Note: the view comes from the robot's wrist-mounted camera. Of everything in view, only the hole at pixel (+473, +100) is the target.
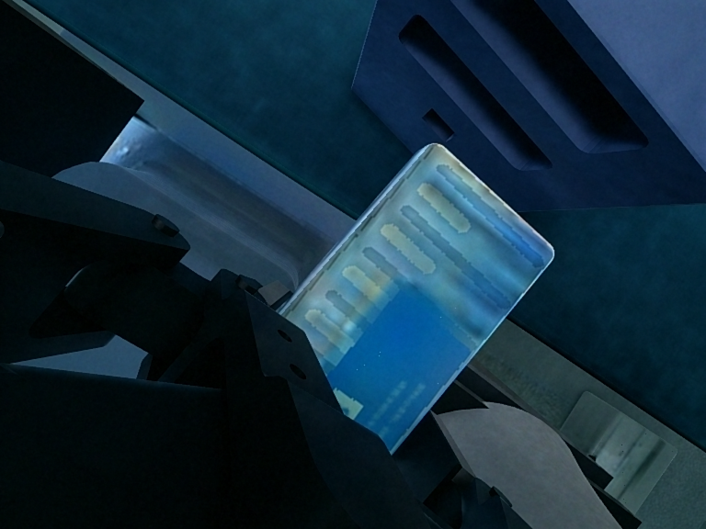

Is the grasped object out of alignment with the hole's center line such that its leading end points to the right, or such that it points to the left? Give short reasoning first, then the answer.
Leading end at [488, 195]
50 mm back along its center line: [388, 312]
If it were straight, that would be at [381, 306]
The difference has a component of 8.3 px to the right
At about 3.11 px/mm, that's 8.3 / 3.11 = 2.7 mm
Its rear end leans asin(2.7 / 50) = 3° that way, so its leading end points to the left
So: Left

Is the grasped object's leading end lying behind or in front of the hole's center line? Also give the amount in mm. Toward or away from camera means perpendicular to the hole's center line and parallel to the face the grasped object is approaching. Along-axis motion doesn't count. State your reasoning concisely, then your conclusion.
Leading end at [488, 195], hole at [473, 100]
Gap along the axis ≈ 14.1 mm
Pushed straight in, it lands at [518, 163]
Its miss has a component of 15.4 px away from the viewer
Scale that way ≈ 1.57 px/mm
Offset = 15.4 / 1.57 = 9.8 mm
So: Behind, 9.8 mm

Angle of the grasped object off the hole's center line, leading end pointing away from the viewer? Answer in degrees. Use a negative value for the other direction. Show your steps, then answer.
If it were straight, the grasped object would be seen about 70° from end-on
It's seen about 68° from end-on
Its rear end leans 70 - 68 = 2° toward the viewer, so its leading end points away from the viewer
So: 2

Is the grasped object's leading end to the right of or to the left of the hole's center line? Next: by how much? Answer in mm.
Right, 24.0 mm

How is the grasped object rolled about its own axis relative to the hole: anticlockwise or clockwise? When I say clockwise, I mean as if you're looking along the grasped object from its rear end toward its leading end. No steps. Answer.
Anticlockwise

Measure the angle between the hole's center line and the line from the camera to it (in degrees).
63°
